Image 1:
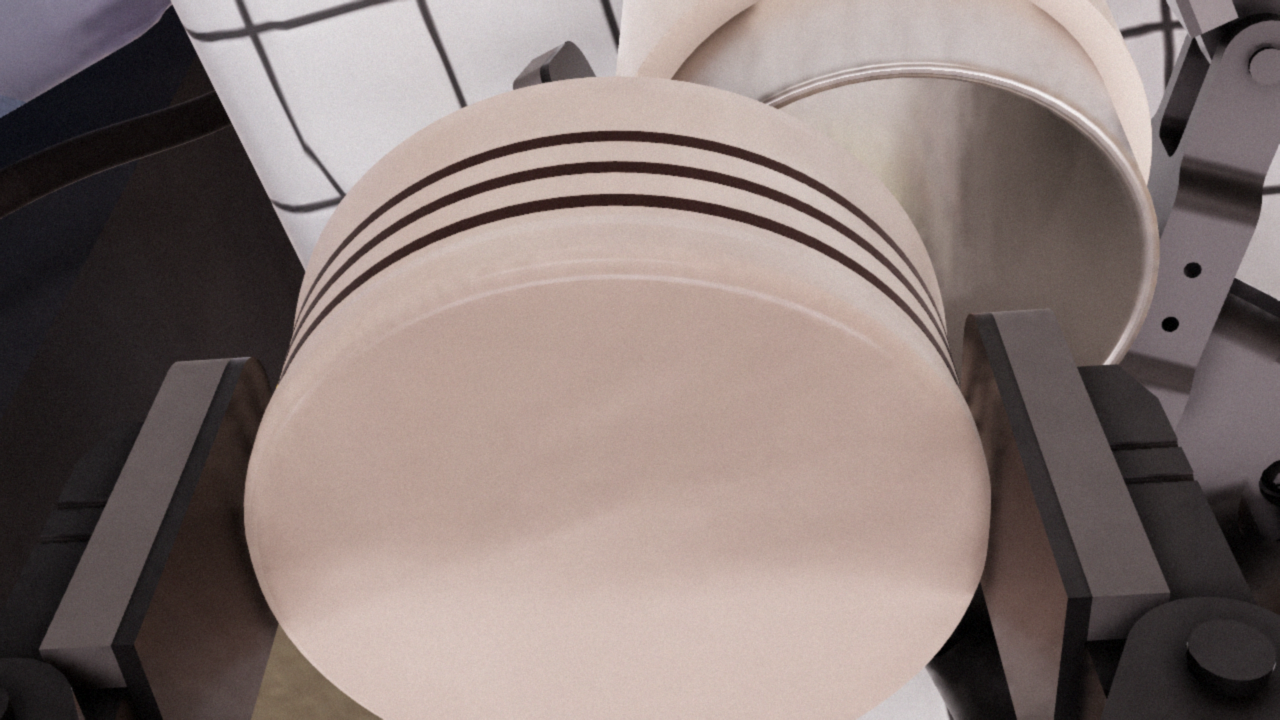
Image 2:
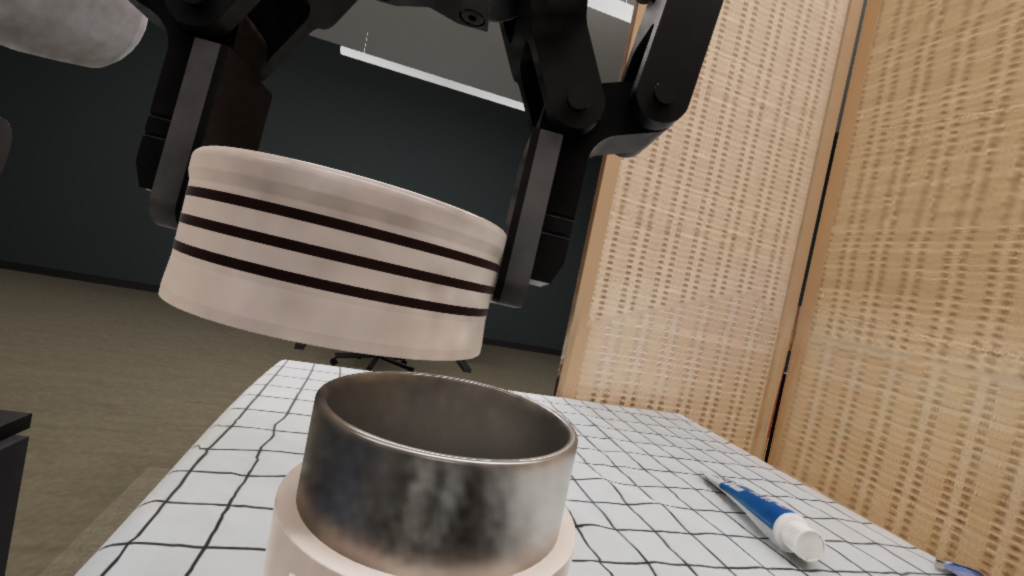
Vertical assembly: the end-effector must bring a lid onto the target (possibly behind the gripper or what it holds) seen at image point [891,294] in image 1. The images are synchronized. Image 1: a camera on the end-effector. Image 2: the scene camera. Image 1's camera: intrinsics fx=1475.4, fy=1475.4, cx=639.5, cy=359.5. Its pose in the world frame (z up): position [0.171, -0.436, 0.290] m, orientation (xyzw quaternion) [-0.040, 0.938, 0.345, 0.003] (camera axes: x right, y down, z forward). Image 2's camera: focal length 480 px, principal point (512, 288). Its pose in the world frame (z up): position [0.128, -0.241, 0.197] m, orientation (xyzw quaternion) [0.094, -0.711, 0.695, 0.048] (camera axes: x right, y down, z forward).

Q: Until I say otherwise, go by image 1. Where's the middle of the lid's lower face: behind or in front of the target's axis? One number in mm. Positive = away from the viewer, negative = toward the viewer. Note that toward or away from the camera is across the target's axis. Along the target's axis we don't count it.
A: -3

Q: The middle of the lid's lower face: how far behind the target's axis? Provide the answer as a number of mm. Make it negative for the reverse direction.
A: -3

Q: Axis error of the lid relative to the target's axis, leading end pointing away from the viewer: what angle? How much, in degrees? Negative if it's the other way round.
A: +1

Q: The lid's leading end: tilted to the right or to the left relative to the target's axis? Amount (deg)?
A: left, 2°

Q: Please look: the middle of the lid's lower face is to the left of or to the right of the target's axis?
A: left

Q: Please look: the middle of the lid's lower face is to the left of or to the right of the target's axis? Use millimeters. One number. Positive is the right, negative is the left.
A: -28
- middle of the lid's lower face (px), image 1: (620, 363)
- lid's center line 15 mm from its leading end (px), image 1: (619, 467)
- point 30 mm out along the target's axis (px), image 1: (923, 499)
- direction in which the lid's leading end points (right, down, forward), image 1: [0.00, -0.63, 0.78]
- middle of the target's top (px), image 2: (451, 406)
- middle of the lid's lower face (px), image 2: (337, 320)
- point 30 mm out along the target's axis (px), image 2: (479, 269)
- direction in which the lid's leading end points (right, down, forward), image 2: [-0.23, 0.97, 0.00]
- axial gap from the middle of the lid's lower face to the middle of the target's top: 13 mm
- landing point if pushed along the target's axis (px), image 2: (325, 379)
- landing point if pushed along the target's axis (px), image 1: (626, 282)

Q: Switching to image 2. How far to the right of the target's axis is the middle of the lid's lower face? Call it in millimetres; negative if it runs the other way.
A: -27

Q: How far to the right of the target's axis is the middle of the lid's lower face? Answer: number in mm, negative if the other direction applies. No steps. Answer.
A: -27

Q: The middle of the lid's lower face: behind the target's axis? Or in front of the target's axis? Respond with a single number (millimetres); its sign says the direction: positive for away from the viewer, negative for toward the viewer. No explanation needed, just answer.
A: +6

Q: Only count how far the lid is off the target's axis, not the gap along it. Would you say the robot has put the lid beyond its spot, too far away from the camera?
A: Yes
